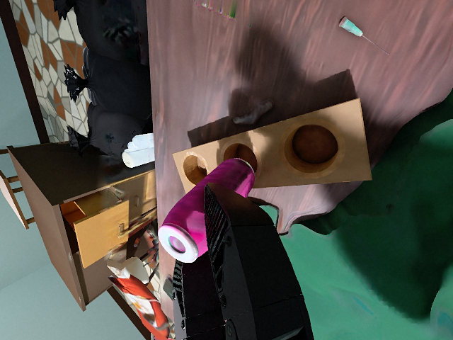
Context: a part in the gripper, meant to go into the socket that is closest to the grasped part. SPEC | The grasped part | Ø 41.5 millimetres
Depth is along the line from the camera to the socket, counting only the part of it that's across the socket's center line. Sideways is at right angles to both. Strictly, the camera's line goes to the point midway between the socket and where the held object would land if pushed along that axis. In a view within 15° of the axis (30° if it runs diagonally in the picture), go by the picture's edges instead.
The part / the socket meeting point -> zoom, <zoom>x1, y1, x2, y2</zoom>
<zoom>100, 80, 320, 300</zoom>
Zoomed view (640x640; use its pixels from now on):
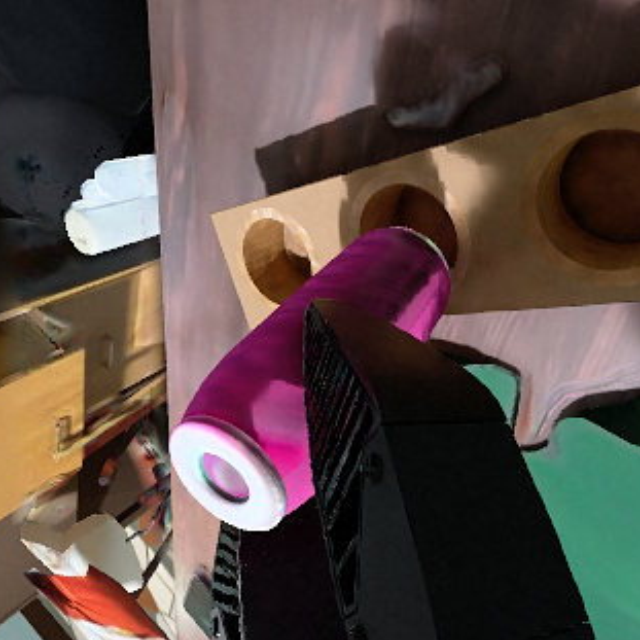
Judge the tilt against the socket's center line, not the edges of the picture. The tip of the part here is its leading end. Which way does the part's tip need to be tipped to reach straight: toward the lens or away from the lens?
Toward the lens, by 2°.
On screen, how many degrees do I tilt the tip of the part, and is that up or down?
9°, down
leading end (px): [403, 271]
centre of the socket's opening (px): [405, 239]
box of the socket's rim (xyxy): [359, 183, 458, 292]
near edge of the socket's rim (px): [448, 212]
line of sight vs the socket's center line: 34°
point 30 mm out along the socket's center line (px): [363, 262]
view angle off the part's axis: 35°
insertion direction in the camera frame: [0.54, -0.30, 0.78]
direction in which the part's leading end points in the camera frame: [0.43, -0.42, 0.80]
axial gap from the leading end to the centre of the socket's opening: 11.9 mm
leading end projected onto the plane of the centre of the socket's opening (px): [418, 262]
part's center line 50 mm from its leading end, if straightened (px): [321, 325]
